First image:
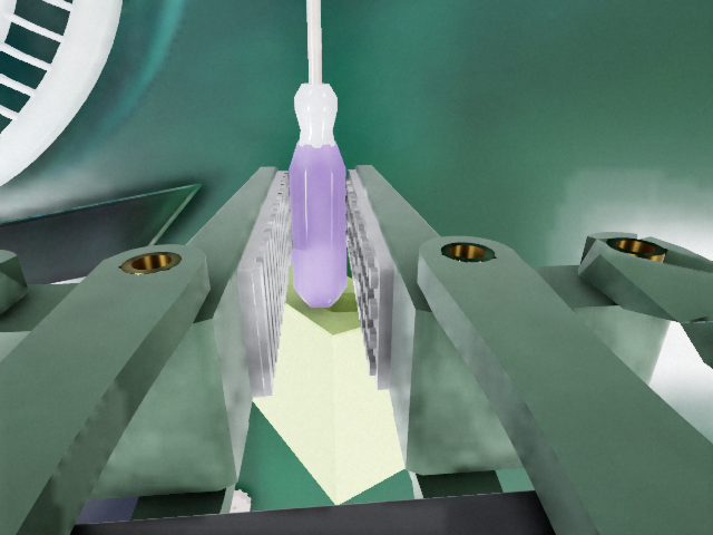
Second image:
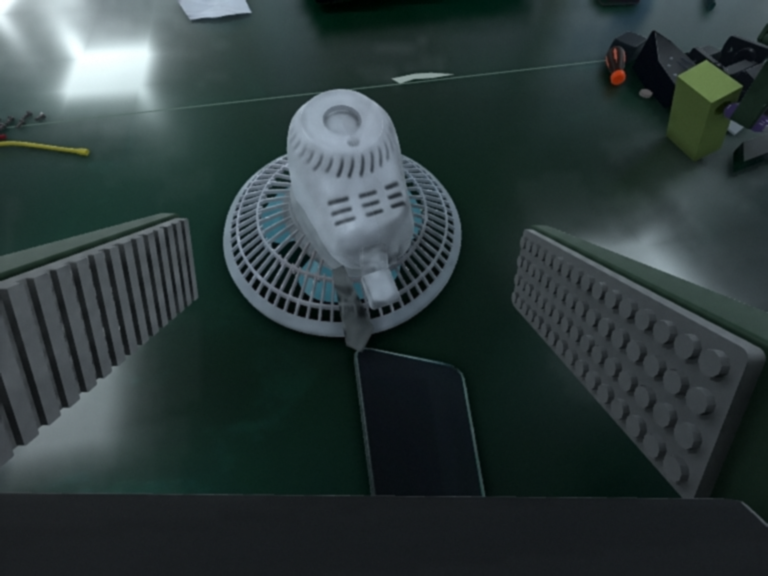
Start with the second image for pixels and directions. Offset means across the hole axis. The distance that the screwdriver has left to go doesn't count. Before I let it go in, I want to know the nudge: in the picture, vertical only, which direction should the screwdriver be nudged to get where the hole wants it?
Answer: Down

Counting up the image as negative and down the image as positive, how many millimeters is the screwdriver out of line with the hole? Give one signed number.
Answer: -3.0 mm

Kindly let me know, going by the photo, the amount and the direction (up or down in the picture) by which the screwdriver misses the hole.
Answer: Up, 3.0 mm

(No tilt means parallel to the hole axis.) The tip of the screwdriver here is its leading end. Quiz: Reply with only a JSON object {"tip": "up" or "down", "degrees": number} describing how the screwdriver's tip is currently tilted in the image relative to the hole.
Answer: {"tip": "down", "degrees": 8}

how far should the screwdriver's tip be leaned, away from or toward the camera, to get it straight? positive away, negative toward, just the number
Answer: -4°

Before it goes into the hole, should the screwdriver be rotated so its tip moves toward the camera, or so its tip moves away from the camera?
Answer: It should be rotated so its tip moves toward the camera.

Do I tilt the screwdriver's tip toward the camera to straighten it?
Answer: Yes.

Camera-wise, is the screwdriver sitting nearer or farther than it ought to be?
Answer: farther

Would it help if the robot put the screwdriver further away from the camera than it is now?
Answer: No
